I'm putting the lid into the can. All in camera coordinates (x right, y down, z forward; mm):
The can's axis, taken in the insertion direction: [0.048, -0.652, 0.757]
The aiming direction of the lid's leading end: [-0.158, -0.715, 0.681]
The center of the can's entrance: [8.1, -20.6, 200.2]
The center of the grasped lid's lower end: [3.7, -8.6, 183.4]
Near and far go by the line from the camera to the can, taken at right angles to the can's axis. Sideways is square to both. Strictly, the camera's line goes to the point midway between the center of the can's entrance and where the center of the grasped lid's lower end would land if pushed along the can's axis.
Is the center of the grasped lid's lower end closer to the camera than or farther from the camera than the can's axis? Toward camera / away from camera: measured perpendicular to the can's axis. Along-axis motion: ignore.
Closer

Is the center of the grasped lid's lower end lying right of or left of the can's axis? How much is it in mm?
Left, 3.4 mm

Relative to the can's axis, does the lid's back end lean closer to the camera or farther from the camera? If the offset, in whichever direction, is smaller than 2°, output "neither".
Farther

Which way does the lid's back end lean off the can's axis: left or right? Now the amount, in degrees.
Right, 11.9°
